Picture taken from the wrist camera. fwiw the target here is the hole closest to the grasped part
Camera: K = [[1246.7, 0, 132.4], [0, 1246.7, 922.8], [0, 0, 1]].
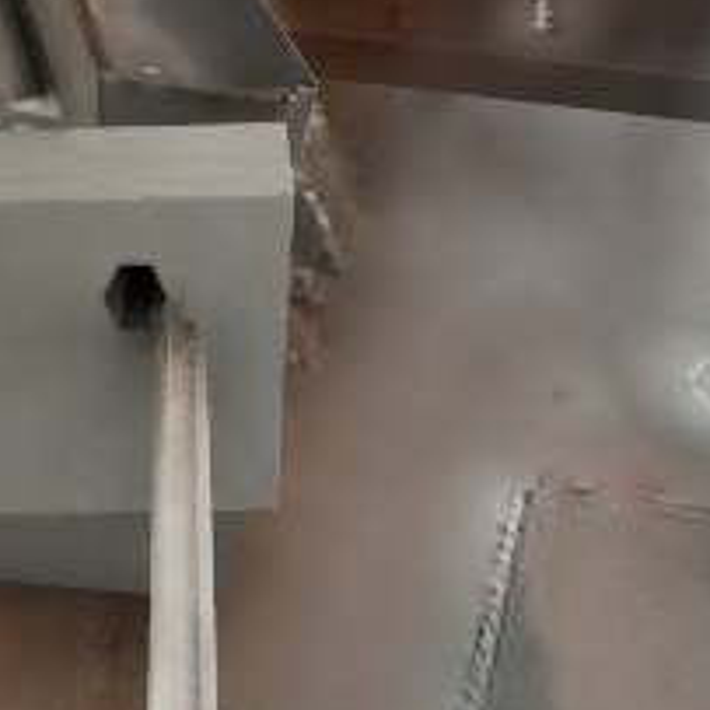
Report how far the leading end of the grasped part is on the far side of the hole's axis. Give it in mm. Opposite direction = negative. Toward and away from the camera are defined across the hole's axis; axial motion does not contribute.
2.6
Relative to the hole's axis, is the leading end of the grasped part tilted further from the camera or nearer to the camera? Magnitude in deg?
1° nearer
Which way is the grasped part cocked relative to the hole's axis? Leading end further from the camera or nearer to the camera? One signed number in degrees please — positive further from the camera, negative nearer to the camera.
-1
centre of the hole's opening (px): (135, 297)
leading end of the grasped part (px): (180, 343)
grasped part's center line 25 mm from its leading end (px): (181, 465)
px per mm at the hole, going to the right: 8.9
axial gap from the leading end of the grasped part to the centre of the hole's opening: 4.9 mm
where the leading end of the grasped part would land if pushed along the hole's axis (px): (181, 323)
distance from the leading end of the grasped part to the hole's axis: 6.0 mm
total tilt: 2°
